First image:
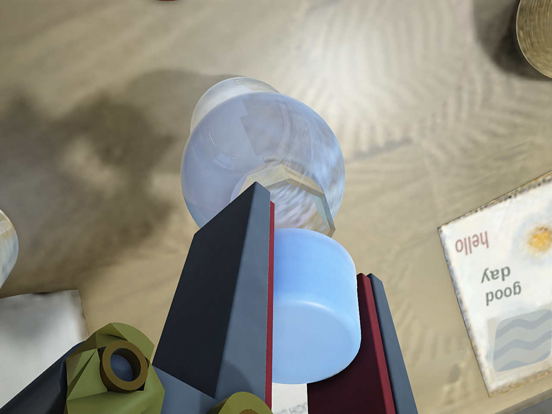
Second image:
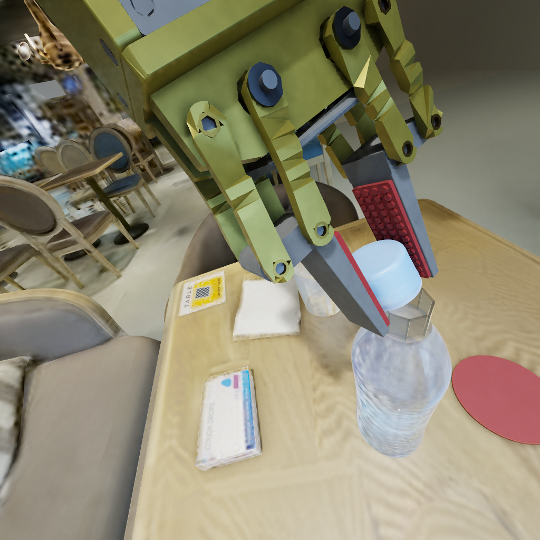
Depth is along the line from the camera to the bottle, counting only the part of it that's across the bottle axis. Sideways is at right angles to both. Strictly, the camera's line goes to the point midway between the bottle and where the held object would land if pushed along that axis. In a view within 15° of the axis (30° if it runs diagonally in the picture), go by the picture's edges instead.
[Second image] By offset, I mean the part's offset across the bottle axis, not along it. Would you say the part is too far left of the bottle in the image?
Yes
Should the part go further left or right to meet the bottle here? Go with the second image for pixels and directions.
right
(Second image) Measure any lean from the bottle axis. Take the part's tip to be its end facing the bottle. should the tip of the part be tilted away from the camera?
yes
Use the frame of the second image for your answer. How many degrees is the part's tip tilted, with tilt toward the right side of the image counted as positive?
24°
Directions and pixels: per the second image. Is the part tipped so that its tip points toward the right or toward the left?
Its tip points toward the right.
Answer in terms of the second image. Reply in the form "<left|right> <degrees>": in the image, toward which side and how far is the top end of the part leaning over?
left 24
